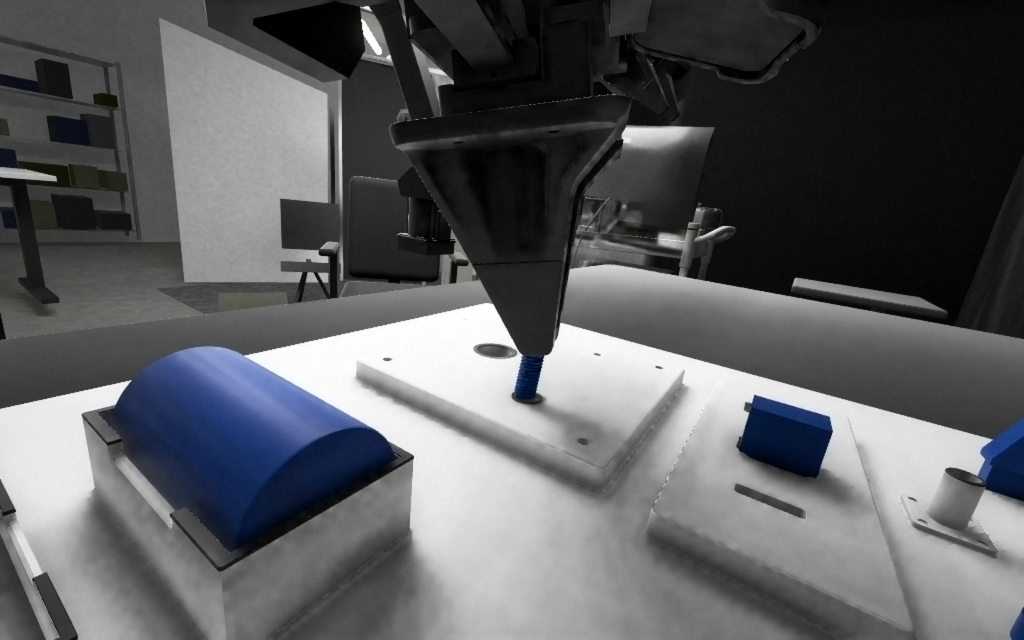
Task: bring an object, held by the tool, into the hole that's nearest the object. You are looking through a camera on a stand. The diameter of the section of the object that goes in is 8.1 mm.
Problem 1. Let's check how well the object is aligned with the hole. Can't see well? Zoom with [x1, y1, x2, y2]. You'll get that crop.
[470, 330, 570, 430]
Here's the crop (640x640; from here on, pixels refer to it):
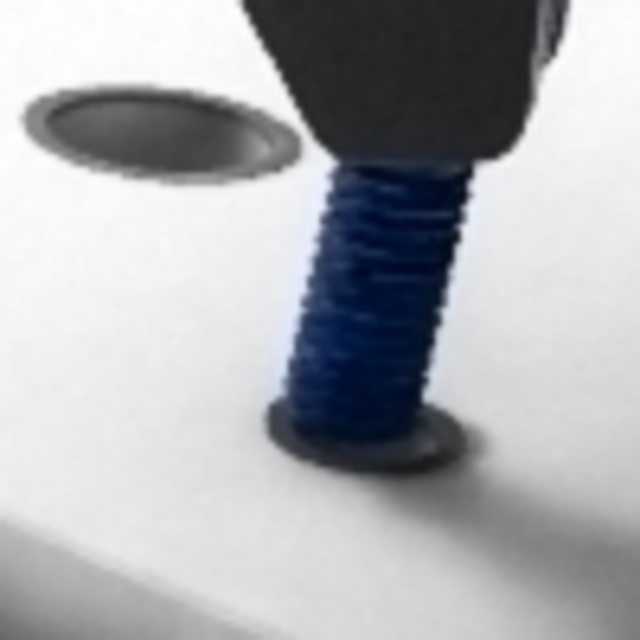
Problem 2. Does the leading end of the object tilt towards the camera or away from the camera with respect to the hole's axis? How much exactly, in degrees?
towards, 1°
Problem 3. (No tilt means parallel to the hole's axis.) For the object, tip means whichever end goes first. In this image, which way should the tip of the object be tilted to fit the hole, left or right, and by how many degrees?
Right, 5 degrees
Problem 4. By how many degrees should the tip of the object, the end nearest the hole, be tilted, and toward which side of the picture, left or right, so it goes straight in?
5° to the right
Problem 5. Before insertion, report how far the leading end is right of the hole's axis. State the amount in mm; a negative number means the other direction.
-1.0
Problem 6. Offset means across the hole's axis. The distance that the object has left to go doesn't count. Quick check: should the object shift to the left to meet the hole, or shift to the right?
It should shift to the right.
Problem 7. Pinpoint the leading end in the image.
(347, 416)
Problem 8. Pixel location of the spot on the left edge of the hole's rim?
(288, 418)
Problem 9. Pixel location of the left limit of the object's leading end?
(278, 401)
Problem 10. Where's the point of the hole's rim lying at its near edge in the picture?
(359, 462)
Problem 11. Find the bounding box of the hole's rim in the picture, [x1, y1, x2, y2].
[288, 395, 438, 463]
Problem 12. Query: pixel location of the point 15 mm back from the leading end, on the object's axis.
(401, 177)
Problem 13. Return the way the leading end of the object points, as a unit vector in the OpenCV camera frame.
[-0.20, 0.95, 0.25]
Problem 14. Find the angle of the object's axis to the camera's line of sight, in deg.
66°
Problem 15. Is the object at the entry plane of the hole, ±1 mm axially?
yes
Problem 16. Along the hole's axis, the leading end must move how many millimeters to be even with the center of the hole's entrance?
0.9 mm
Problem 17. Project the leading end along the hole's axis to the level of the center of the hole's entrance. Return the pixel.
(345, 431)
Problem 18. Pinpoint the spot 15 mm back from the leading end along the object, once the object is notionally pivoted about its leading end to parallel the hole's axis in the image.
(379, 175)
